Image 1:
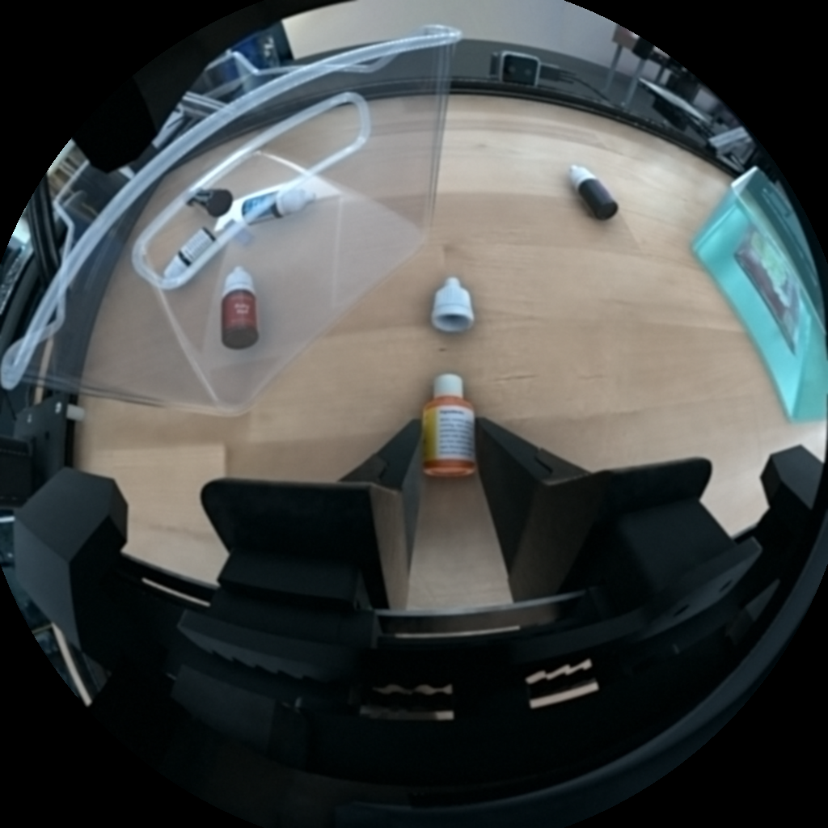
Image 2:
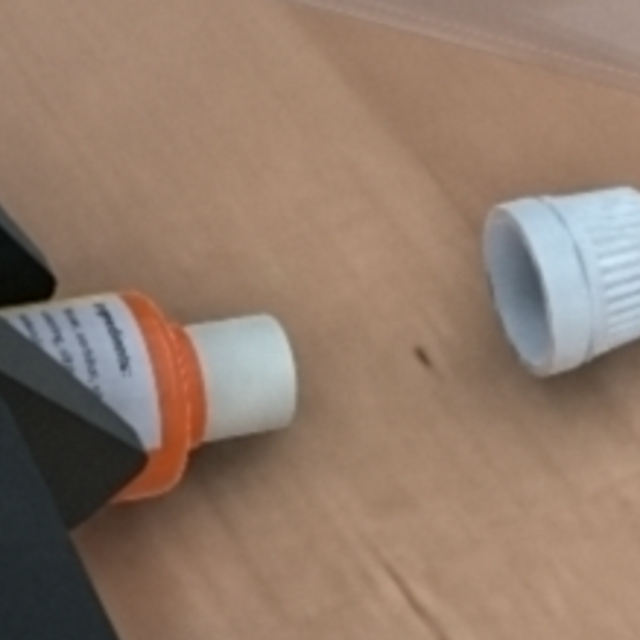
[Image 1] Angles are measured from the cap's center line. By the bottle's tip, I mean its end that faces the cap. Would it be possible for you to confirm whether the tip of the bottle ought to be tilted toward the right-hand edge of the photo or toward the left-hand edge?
It ought to be tilted toward the right-hand edge.
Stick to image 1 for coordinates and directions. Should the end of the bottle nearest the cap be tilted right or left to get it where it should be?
right
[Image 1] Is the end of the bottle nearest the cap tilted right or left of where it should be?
left
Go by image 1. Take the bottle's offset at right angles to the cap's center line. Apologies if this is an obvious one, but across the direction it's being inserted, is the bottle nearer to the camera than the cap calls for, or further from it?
further
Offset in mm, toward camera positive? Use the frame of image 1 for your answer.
-3.2 mm
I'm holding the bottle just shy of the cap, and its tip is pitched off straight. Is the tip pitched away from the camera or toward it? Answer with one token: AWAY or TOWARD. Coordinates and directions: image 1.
AWAY
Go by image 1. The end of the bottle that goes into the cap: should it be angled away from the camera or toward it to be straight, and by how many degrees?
Toward the camera, 10°
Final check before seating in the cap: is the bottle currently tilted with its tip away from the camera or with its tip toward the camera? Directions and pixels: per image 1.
It is tilted with its tip 10° away from the camera.
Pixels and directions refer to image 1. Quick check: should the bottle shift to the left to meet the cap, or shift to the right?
It should shift to the right.
